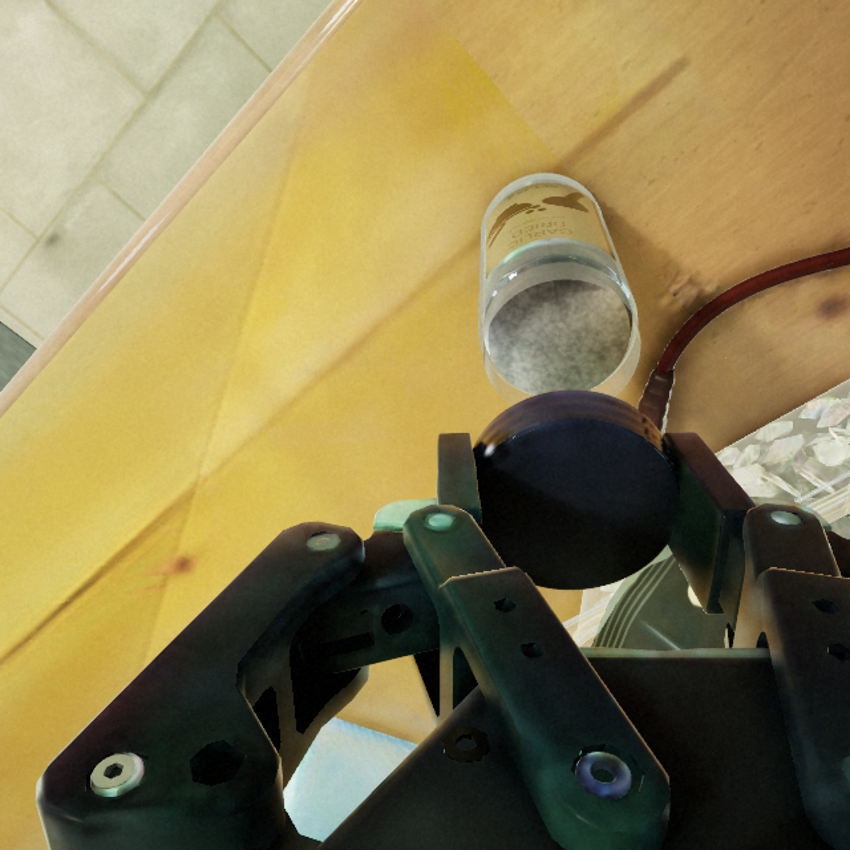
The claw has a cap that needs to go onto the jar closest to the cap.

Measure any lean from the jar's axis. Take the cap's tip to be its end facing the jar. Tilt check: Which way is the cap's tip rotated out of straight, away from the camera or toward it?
The tip is rotated 2° away from the camera.
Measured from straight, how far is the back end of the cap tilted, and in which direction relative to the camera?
2°, toward the camera
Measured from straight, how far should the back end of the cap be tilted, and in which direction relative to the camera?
2°, away from the camera
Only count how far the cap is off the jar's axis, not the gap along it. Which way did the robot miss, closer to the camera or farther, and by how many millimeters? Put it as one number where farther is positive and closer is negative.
+12.4 mm
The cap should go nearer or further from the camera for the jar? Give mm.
Nearer, 12.4 mm.
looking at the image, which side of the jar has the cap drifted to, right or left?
left
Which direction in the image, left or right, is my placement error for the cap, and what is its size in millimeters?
Left, 2.8 mm
